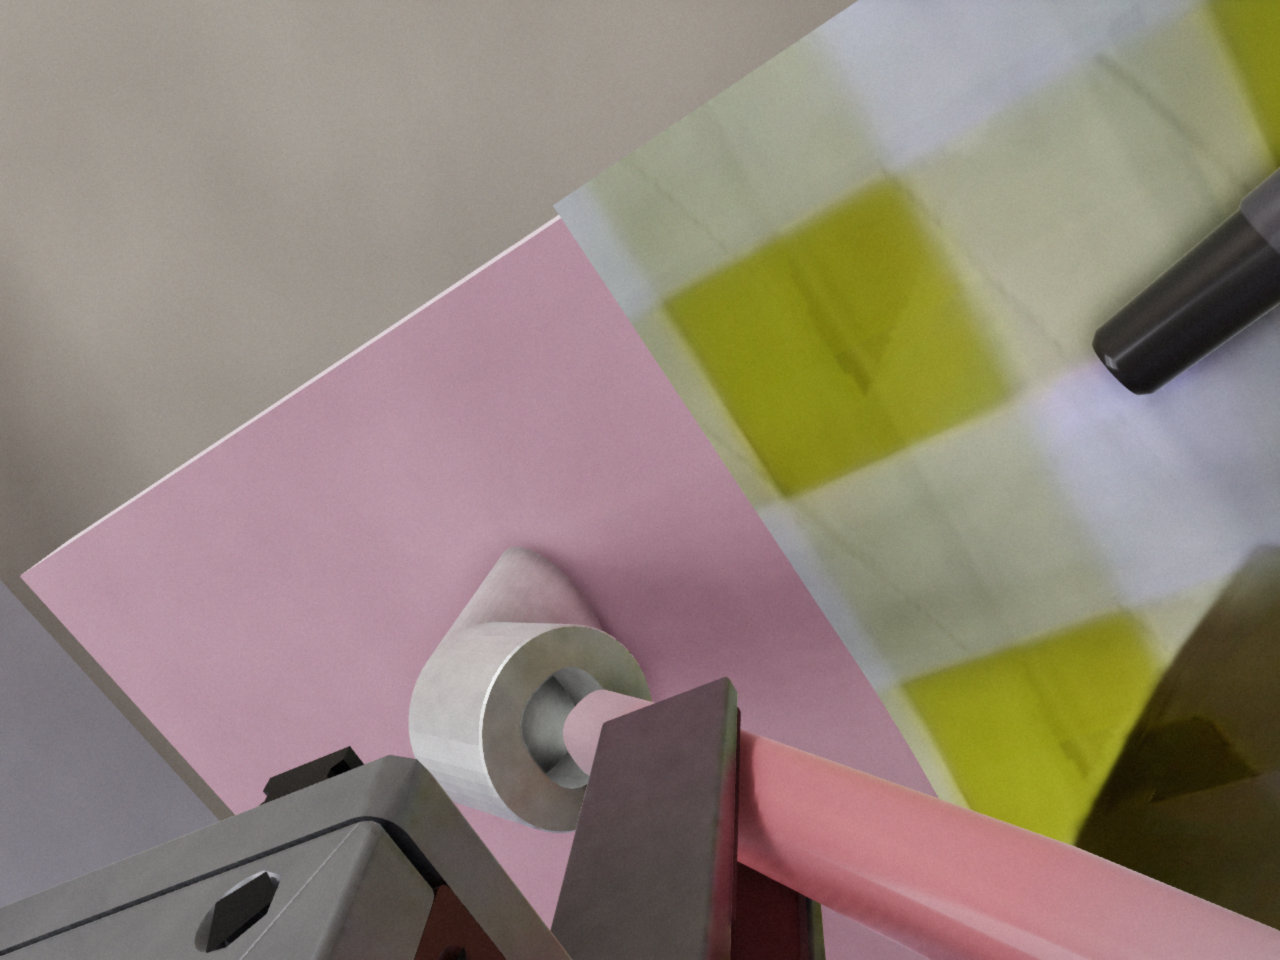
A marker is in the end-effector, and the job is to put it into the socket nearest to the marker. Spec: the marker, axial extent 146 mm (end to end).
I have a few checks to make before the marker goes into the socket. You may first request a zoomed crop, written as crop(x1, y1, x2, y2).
crop(440, 490, 830, 880)
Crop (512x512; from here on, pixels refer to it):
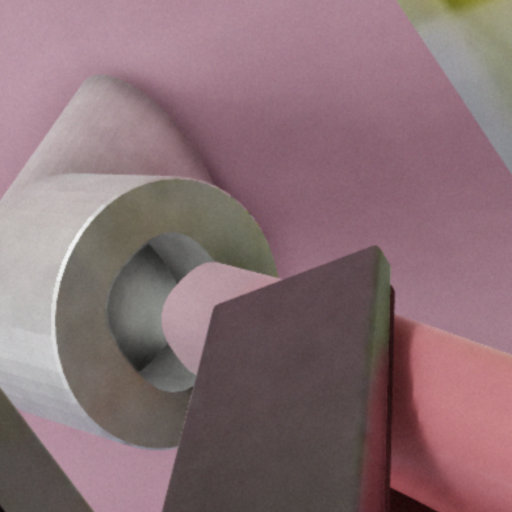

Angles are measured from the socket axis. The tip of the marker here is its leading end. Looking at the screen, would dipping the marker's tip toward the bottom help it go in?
Yes

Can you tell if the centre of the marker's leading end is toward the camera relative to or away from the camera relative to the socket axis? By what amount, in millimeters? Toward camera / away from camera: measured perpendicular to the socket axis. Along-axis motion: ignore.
toward, 1.7 mm

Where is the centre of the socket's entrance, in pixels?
(173, 311)

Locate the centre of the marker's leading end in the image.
(205, 318)

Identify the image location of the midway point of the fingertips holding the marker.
(352, 375)

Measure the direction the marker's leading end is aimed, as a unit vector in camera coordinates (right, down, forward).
[-0.55, -0.03, 0.84]

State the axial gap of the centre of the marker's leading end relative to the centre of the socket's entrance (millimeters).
11.4 mm

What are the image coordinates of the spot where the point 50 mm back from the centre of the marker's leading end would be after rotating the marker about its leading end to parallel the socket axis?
(444, 359)

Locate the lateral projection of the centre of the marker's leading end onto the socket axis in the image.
(215, 319)

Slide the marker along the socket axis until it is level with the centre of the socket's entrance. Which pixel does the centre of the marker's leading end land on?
(164, 311)
